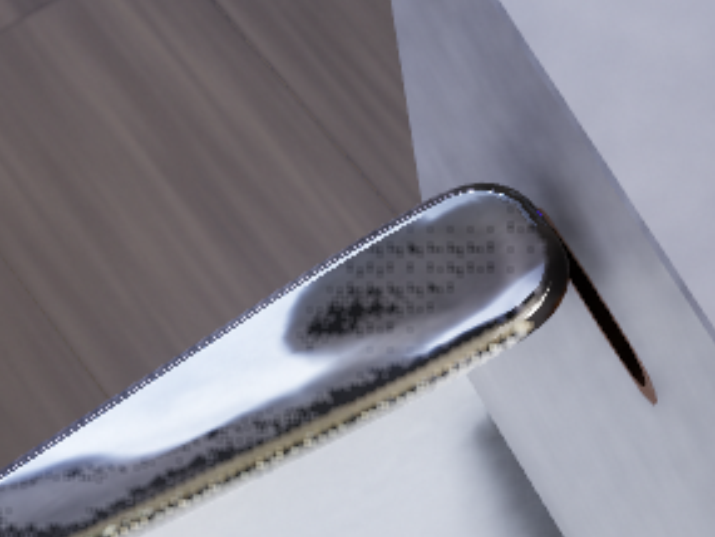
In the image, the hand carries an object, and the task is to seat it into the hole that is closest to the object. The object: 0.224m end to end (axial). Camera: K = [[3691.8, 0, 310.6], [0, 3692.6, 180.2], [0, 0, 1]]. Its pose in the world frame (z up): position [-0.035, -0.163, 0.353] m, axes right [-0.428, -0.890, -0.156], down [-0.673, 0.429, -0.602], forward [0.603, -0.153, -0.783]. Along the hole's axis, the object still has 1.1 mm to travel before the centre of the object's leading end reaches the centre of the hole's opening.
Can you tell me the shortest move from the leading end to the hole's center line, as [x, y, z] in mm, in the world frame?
[-6.4, 0.0, -7.6]
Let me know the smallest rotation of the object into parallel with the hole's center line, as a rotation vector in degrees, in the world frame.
[4, 0, -2]
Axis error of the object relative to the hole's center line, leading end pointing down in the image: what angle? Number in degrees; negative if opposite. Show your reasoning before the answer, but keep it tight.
Leading end at (550, 225)
50 mm back along its center line: (129, 467)
If it were straight, that would be at (115, 438)
The difference has a component of 32.0 px down in the image
At about 9.87 px/mm, that's 32.0 / 9.87 = 3.2 mm
Its back end leans asin(3.2 / 50) = 4° that way, so its leading end points up in the image
Answer: -4
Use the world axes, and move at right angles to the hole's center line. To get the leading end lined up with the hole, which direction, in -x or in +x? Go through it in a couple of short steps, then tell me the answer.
Move down in the image ≈ 9.6 mm, along [-0.82, 0.00, -0.57]
Move away from the camera ≈ 2.6 mm, along [0.57, 0.00, -0.82]
x: 9.6 × -0.82 + 2.6 × 0.57 = -6.4 mm
Answer: -x
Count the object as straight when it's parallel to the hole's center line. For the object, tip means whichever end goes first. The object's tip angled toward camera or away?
toward
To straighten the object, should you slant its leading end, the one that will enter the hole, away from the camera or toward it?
away
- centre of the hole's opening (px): (596, 306)
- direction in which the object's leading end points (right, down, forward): [0.86, -0.49, 0.11]
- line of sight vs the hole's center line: 78°
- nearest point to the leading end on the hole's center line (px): (586, 310)
